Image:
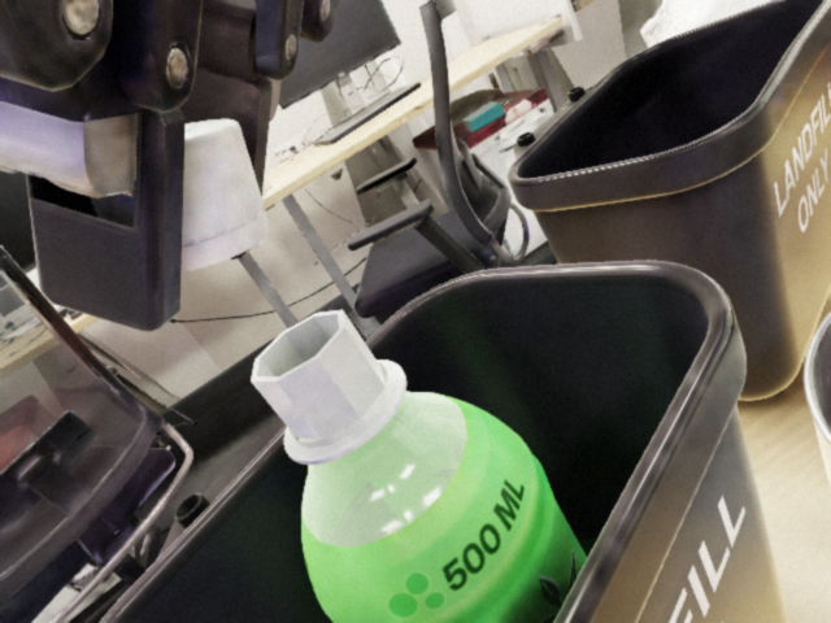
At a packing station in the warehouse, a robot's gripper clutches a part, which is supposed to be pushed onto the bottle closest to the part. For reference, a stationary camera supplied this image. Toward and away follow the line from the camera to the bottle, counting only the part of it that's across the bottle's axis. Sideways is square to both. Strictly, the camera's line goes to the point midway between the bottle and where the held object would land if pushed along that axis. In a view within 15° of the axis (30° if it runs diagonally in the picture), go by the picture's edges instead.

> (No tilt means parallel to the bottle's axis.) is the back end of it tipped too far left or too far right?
right
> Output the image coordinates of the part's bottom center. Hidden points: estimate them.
[193, 246]
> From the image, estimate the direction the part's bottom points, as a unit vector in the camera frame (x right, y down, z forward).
[0.15, 0.88, 0.46]
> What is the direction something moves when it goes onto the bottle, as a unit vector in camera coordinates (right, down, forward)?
[0.46, 0.78, 0.42]
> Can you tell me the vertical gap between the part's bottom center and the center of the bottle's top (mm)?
28 mm
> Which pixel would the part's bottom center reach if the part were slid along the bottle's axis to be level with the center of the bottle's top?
[277, 356]
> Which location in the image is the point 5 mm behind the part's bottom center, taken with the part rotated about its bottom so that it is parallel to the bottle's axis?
[177, 224]
